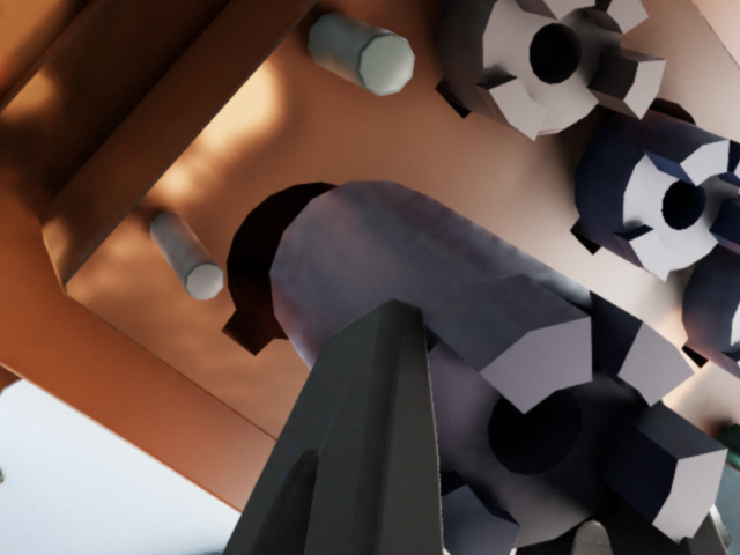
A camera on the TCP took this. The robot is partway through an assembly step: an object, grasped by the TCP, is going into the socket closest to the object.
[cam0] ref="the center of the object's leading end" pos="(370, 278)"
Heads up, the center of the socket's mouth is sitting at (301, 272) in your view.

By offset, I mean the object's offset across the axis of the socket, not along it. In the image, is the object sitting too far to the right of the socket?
No

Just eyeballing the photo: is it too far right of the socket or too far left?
It's too far left.

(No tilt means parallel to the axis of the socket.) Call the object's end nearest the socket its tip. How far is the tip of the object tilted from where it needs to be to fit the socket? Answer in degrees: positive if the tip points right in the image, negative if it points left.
+4°

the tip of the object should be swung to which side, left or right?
left

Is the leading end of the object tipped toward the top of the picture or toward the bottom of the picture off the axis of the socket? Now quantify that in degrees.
4° down

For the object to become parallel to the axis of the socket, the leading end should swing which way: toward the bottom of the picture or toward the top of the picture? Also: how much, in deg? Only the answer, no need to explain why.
4° up

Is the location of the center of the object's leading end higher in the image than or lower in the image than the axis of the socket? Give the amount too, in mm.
13.5 mm higher
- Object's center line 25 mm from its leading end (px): (434, 336)
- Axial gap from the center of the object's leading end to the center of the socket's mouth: 40.3 mm
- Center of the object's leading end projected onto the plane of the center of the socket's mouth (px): (284, 199)
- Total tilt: 6°
